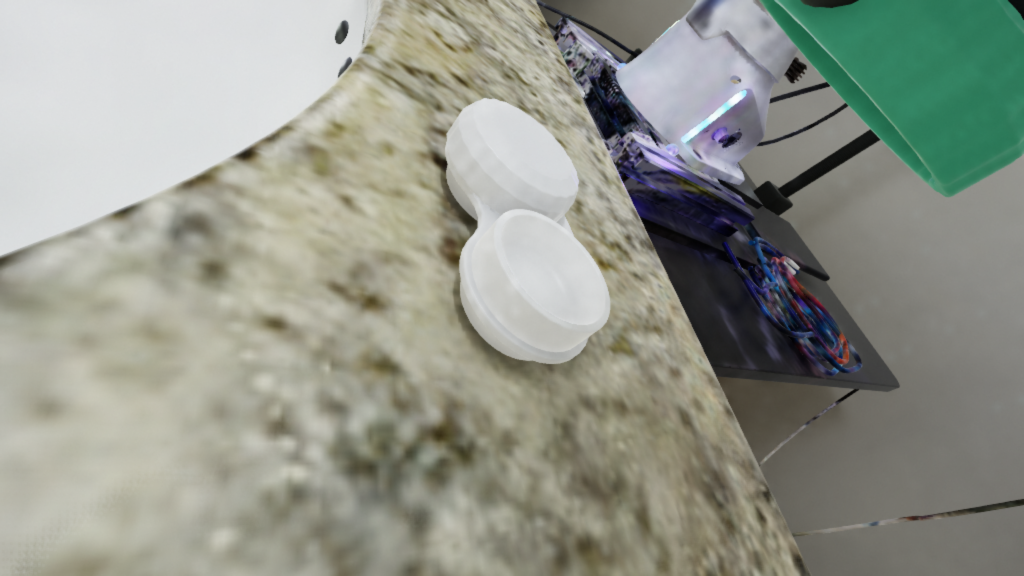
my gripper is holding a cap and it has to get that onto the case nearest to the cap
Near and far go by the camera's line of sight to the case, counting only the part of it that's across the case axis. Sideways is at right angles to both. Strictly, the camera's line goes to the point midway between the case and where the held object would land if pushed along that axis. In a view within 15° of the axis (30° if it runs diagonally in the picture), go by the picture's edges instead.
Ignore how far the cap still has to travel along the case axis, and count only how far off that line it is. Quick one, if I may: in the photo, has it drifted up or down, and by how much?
Down, 6.3 mm
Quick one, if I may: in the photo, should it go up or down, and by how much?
Up, 6.3 mm
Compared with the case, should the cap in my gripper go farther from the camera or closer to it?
It should go farther from the camera.
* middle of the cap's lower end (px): (841, 85)
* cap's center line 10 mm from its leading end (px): (947, 3)
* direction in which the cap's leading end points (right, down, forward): [-0.60, 0.54, 0.59]
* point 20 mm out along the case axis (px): (639, 191)
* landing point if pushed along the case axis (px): (567, 304)
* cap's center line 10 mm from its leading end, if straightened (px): (946, 2)
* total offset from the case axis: 8.3 mm
